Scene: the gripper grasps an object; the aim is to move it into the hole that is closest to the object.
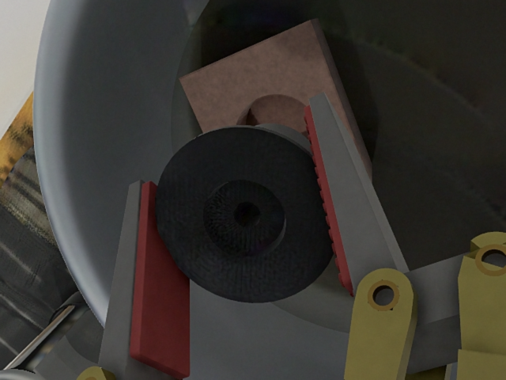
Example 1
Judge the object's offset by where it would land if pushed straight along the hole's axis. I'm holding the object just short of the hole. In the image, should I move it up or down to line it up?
down
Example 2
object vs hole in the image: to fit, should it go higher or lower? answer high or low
low
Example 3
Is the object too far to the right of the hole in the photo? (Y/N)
Y
